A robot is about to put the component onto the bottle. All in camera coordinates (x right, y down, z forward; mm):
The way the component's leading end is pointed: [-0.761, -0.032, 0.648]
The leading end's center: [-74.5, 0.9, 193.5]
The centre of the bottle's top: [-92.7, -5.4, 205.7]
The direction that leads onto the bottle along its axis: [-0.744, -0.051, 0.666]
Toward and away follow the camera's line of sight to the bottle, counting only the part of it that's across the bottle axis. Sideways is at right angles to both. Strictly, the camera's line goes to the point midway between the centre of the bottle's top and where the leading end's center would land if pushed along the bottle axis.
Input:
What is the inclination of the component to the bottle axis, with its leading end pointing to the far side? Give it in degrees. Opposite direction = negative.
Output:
-1.3
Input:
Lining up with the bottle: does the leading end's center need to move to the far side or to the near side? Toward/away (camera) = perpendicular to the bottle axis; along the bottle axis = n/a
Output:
near side
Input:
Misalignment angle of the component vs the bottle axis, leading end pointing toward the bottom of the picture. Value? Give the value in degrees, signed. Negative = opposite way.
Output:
1.2
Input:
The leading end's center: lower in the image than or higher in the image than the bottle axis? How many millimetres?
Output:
lower, 5.0 mm
